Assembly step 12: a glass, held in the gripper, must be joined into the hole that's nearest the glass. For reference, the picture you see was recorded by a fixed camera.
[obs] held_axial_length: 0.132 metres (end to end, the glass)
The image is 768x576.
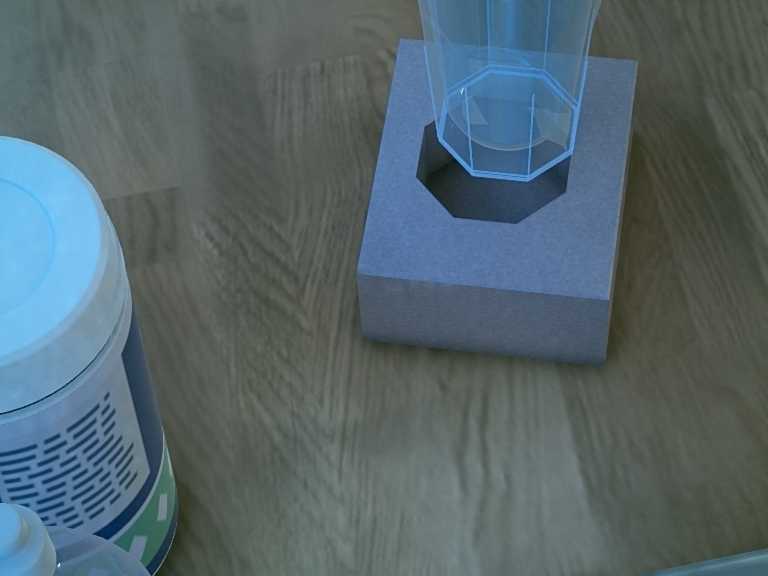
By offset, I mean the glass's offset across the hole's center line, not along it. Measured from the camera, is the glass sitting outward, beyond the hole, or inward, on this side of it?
Outward
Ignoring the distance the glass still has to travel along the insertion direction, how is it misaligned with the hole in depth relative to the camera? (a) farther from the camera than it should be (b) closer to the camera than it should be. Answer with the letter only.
a
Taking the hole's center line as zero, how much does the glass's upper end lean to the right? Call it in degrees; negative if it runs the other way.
0
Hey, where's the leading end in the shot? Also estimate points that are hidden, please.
(508, 126)
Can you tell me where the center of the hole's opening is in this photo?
(494, 159)
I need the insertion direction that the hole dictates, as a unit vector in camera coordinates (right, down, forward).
[0.04, 0.54, 0.84]
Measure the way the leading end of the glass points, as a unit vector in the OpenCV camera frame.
[0.03, 0.55, 0.83]
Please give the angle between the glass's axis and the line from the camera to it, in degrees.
37 deg
